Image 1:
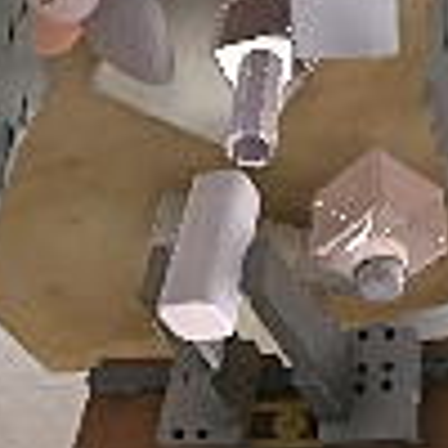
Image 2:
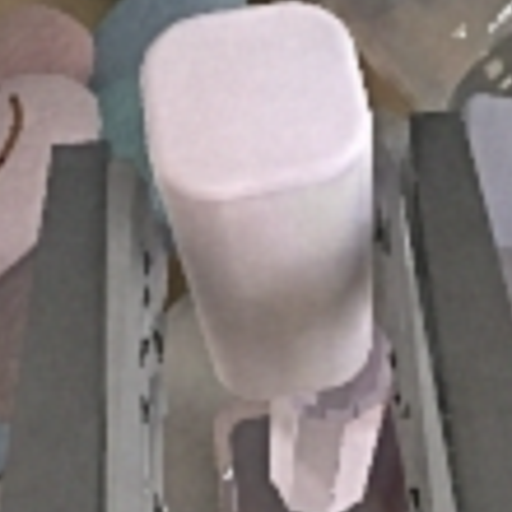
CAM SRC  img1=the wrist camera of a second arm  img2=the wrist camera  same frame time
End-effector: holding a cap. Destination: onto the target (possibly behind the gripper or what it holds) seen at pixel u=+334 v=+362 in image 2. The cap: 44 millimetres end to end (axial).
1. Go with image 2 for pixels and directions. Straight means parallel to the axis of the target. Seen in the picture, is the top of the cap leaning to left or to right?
left
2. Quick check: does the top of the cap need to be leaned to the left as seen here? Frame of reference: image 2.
No.
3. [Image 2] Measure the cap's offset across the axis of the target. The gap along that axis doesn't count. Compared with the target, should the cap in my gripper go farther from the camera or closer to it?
It should go farther from the camera.
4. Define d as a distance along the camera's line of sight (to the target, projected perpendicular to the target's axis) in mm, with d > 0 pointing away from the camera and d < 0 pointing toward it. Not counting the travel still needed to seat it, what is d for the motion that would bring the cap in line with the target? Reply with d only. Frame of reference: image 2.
1.4
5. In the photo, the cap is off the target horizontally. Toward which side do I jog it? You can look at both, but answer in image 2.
The right side
